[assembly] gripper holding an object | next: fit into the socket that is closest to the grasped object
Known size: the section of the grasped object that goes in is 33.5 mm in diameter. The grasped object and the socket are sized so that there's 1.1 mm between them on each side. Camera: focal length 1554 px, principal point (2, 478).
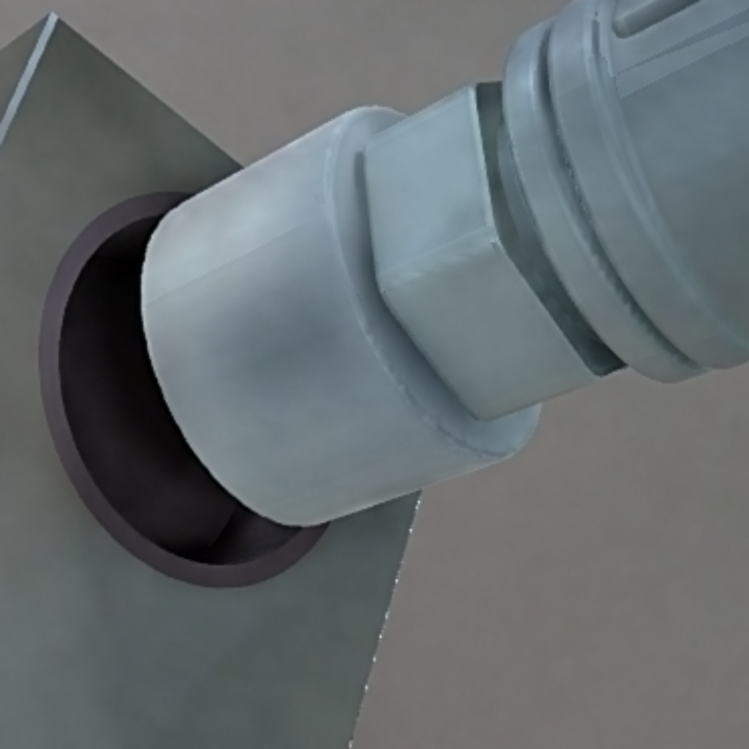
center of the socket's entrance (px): (207, 386)
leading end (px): (256, 361)
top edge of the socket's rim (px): (149, 216)
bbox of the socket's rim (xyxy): [58, 213, 338, 565]
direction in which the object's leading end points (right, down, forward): [-0.68, 0.30, 0.67]
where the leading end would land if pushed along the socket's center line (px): (214, 375)
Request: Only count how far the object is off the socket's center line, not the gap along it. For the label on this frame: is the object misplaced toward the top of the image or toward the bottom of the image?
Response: Top
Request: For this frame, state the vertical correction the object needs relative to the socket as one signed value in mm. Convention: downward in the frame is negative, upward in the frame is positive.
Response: -0.8 mm
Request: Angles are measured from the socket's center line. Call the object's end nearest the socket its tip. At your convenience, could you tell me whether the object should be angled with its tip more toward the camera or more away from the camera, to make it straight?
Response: Away
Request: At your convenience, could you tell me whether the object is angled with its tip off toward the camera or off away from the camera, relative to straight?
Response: Toward
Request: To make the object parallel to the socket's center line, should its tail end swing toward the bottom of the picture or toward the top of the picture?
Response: down
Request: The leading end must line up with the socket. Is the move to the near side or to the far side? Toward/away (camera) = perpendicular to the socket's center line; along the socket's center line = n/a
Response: near side
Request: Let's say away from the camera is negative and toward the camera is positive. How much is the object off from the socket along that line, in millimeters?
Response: -1.4 mm
